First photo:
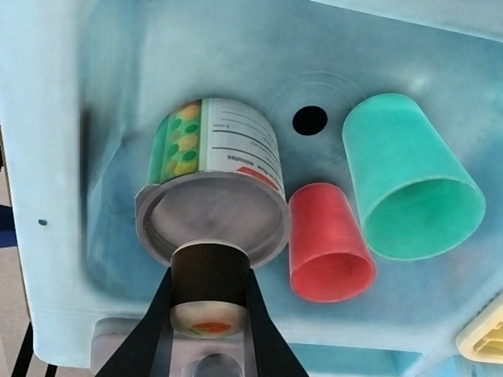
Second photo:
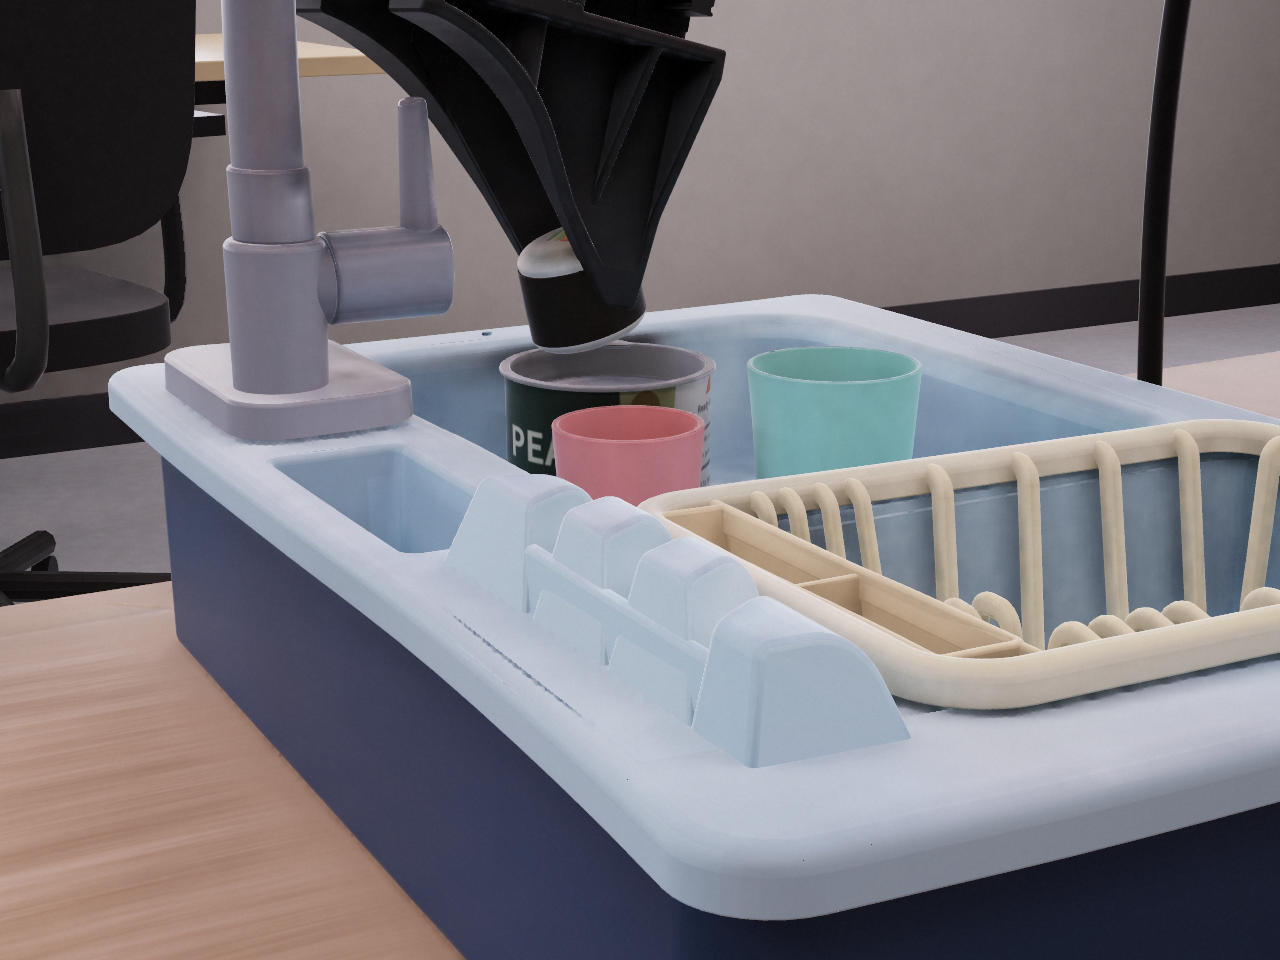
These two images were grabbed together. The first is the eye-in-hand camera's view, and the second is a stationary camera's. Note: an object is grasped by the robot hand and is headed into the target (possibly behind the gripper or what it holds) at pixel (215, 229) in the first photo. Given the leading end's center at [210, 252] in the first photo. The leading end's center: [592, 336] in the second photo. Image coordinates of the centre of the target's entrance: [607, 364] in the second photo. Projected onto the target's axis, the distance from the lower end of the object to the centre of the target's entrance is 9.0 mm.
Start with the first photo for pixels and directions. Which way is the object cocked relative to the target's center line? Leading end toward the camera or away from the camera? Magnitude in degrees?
Toward, 14.9°

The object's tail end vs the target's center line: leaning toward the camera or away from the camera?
Away

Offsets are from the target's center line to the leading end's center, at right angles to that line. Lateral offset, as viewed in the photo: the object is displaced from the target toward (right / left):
Left

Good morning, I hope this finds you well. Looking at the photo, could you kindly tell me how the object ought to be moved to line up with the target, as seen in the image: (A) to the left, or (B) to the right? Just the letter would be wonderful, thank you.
B

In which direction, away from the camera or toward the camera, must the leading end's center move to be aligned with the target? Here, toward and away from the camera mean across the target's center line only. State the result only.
Toward

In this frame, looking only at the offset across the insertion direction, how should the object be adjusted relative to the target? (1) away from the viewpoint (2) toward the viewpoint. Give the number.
2
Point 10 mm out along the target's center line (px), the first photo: [215, 247]
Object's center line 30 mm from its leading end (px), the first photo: [209, 323]
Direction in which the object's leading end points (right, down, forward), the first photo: [-0.03, -0.84, 0.54]
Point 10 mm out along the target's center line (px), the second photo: [607, 332]
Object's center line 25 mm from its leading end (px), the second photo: [573, 260]
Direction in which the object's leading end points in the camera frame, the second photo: [0.21, 0.89, 0.40]
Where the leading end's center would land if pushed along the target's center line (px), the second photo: [592, 365]
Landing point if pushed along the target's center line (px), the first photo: [211, 236]

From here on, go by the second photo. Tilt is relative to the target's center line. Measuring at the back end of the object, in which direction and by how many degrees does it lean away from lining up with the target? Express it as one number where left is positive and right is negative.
+12.1°

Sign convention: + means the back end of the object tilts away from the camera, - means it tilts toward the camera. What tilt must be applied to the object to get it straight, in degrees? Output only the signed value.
+8.8

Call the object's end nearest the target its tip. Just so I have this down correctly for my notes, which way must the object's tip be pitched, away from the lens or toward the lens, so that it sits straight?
Toward

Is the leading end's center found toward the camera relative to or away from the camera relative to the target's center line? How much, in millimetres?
Toward, 1.3 mm

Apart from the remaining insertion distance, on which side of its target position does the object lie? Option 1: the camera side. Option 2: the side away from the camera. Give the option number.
1
